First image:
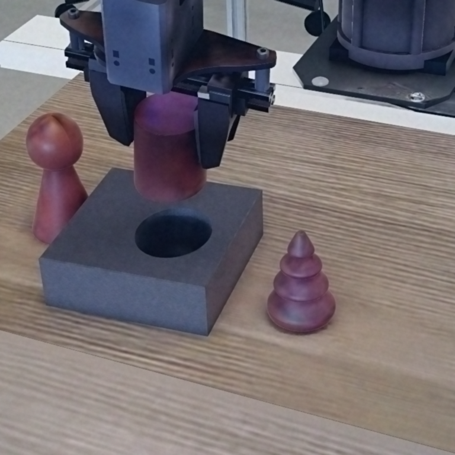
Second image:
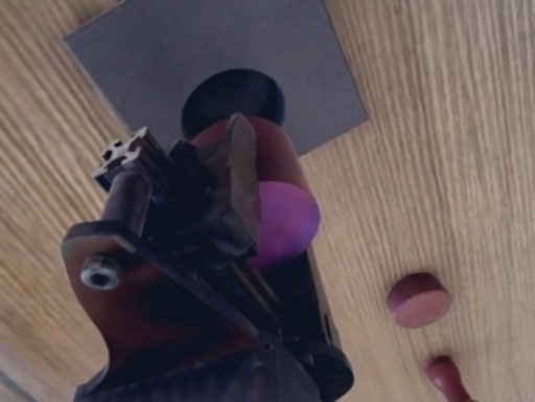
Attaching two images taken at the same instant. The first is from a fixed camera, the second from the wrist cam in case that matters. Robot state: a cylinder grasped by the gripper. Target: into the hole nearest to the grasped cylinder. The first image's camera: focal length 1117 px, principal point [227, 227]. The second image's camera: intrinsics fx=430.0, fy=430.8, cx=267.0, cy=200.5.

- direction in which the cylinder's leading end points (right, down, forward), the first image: [-0.05, 0.79, 0.60]
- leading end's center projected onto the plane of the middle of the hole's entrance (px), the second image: [228, 127]
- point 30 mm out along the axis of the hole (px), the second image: [242, 145]
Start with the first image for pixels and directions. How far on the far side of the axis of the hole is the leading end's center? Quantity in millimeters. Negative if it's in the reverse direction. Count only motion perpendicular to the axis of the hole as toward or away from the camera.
-5
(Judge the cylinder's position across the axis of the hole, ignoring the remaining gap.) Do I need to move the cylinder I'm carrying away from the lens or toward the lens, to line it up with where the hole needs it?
I need to move it away from the lens.
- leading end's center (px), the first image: [170, 179]
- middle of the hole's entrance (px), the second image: [234, 117]
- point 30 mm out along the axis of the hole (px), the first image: [169, 183]
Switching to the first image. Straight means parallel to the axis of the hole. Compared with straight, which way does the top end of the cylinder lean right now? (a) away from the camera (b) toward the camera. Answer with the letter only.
b
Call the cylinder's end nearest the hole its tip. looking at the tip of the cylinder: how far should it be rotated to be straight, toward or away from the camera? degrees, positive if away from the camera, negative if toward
-3°
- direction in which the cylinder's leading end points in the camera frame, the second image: [-0.18, -0.58, 0.79]
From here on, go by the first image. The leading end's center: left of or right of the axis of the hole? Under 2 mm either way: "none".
none
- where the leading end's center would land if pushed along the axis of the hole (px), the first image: [175, 237]
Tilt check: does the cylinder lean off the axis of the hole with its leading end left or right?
left
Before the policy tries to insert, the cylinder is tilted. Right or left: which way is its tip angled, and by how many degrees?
Left, 5 degrees
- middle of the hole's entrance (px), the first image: [173, 232]
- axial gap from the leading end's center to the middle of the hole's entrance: 35 mm
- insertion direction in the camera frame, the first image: [0.03, 0.83, 0.56]
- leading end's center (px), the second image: [236, 162]
